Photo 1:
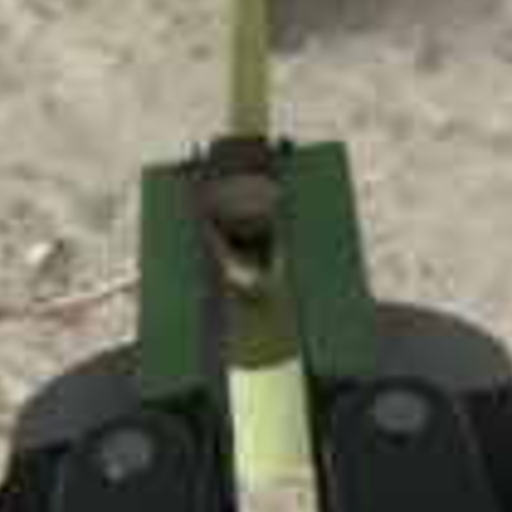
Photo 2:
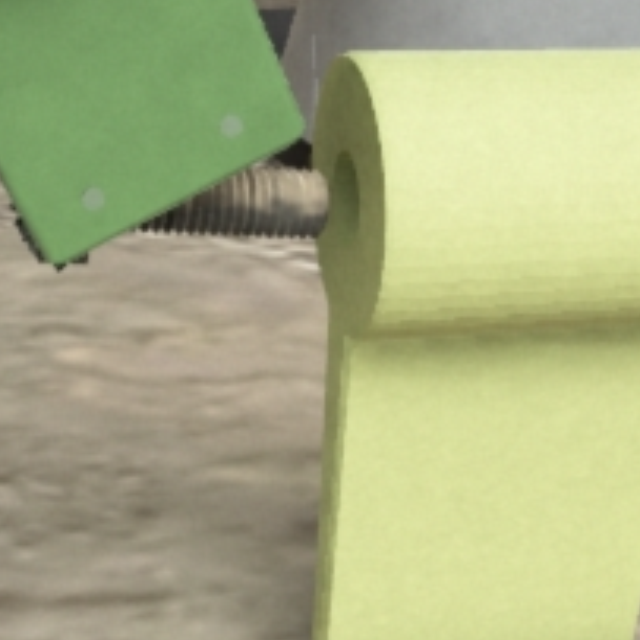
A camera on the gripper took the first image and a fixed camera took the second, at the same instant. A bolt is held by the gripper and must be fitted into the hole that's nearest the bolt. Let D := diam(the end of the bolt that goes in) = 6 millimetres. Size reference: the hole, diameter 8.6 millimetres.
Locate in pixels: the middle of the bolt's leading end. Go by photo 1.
(248, 261)

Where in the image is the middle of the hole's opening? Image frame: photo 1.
(248, 273)

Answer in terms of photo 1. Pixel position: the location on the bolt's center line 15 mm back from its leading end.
(245, 212)

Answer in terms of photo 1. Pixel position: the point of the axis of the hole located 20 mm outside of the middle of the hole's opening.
(244, 193)

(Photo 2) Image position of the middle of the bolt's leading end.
(320, 204)

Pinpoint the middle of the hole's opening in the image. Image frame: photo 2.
(345, 200)

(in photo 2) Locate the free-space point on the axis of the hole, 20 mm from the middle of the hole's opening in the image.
(116, 208)

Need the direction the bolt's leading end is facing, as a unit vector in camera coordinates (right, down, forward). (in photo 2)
[0.94, -0.05, 0.33]

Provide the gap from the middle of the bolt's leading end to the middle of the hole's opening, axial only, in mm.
2.2

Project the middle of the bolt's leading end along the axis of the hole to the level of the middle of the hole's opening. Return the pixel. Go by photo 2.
(345, 204)

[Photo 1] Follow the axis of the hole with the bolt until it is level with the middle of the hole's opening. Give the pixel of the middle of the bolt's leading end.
(249, 270)

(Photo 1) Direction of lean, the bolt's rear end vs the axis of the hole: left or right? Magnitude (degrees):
1 degree left

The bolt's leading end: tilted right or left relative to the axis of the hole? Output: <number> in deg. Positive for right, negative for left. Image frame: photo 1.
1

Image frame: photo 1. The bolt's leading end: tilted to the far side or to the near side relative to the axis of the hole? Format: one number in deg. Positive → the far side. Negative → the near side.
5

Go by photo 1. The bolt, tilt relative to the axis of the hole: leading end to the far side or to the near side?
Far side
